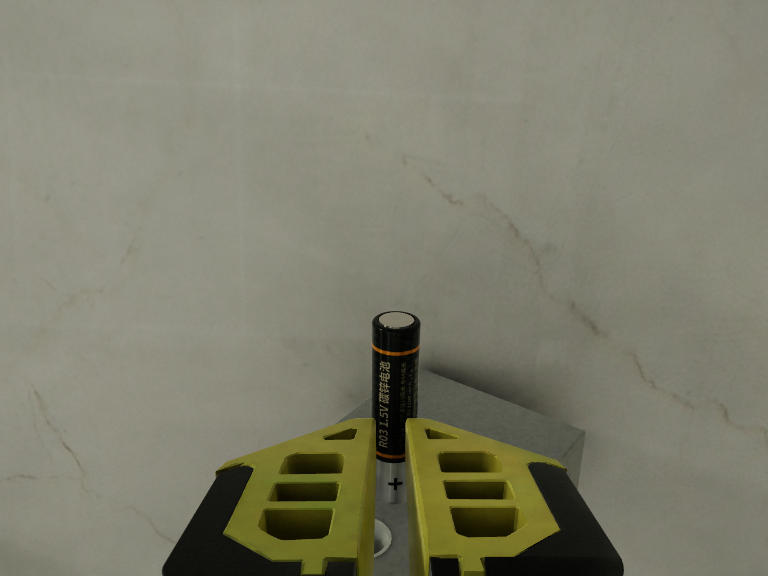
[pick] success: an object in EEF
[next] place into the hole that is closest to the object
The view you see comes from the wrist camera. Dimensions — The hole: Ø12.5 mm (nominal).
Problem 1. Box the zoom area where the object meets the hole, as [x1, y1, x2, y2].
[180, 236, 520, 576]
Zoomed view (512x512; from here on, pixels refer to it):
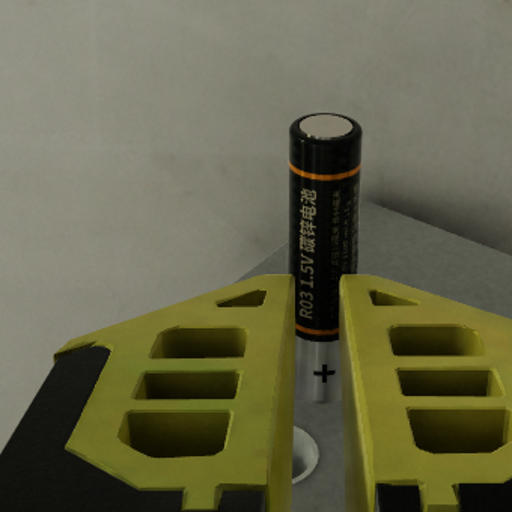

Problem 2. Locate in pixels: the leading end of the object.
[319, 391]

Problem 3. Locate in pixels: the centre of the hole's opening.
[273, 453]

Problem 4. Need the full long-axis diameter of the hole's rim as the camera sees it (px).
78

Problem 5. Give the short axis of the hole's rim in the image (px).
56

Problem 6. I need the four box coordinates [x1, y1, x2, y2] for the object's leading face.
[286, 371, 352, 412]

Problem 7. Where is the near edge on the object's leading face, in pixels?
[319, 412]

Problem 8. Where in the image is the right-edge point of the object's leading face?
[352, 391]

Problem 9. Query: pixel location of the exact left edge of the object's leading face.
[286, 390]

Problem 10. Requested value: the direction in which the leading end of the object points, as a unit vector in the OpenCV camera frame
[-0.02, 0.92, 0.40]

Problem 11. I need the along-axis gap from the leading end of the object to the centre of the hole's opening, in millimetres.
15.7

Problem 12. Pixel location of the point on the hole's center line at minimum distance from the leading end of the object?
[273, 376]

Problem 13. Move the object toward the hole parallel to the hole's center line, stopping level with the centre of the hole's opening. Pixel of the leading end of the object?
[318, 469]

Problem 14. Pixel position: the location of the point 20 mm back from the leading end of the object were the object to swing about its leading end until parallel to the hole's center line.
[320, 283]

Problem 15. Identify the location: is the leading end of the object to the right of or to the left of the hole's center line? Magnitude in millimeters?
7.1 mm right

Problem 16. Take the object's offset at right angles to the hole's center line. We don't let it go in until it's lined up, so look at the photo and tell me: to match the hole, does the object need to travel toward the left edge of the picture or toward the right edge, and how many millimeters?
Toward the left edge, 7.1 mm

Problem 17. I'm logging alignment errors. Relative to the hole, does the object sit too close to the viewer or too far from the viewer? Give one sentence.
It sits too close to the viewer.

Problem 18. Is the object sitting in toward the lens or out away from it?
in

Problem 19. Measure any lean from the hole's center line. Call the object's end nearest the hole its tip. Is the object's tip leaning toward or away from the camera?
It's leaning toward the camera.

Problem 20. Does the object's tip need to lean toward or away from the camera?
It needs to lean away from the camera.

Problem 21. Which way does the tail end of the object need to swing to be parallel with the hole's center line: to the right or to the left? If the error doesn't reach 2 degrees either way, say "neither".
neither

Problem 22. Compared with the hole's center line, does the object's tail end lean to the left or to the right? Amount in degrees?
1 degree right
